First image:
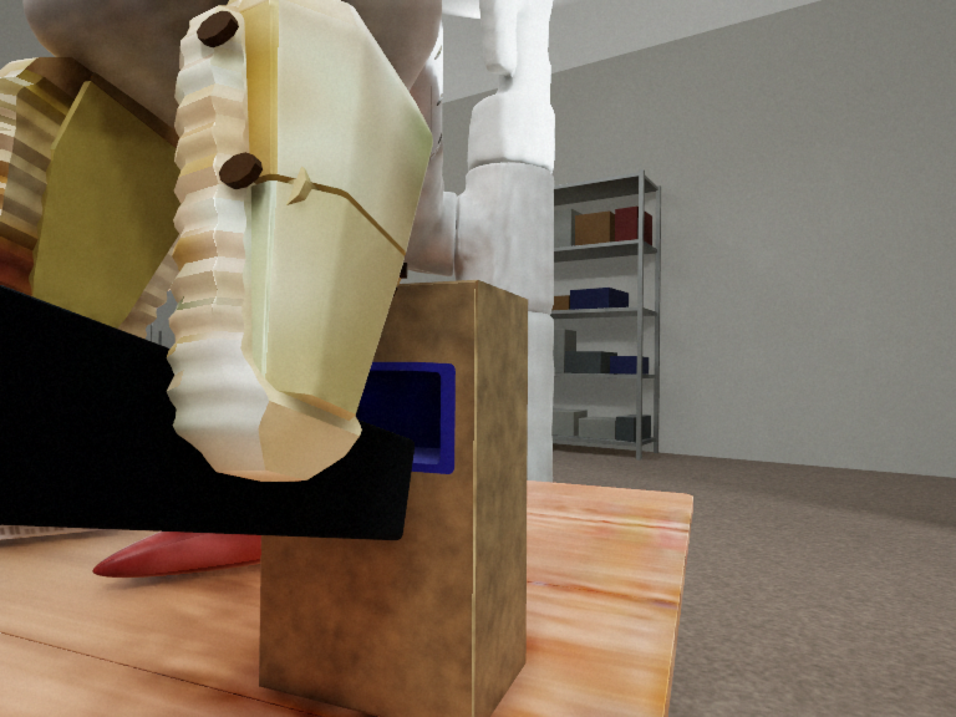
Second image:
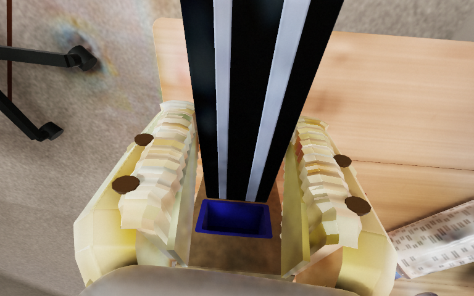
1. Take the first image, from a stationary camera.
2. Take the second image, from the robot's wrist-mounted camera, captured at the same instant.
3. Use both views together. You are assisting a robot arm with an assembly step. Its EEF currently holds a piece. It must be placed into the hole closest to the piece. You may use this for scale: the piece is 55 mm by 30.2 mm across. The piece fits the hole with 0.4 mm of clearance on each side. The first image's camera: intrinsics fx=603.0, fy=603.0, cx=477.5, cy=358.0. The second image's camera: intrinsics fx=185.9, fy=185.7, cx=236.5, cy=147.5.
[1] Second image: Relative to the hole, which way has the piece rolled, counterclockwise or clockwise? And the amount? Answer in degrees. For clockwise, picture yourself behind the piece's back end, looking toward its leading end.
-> 0°
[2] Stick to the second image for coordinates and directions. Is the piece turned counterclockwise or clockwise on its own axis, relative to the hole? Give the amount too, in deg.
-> 0°
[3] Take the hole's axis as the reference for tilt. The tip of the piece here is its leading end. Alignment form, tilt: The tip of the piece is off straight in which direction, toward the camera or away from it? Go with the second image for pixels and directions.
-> The tip is off straight by 15° away from the camera.
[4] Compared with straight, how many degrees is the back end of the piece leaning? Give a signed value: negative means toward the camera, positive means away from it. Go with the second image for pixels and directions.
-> -15°
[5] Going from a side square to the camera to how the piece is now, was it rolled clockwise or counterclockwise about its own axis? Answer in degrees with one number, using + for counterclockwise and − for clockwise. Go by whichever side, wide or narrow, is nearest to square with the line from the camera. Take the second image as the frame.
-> 2
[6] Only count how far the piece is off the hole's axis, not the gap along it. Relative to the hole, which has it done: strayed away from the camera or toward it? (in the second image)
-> away
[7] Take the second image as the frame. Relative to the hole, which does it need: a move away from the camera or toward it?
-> toward
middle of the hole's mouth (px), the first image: [367, 414]
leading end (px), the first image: [333, 482]
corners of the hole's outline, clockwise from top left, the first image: [302, 369], [440, 370], [440, 464], [301, 454]
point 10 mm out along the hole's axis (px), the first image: [351, 416]
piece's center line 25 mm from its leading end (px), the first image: [283, 473]
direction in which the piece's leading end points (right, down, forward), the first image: [0.35, 0.29, 0.89]
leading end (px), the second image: [237, 186]
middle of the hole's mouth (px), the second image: [234, 217]
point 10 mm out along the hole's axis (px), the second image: [235, 210]
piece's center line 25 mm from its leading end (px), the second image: [239, 171]
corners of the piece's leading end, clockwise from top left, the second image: [211, 171], [265, 176], [266, 203], [206, 198]
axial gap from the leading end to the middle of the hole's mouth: 19.0 mm
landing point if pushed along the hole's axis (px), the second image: [236, 200]
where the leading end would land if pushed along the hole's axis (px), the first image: [366, 473]
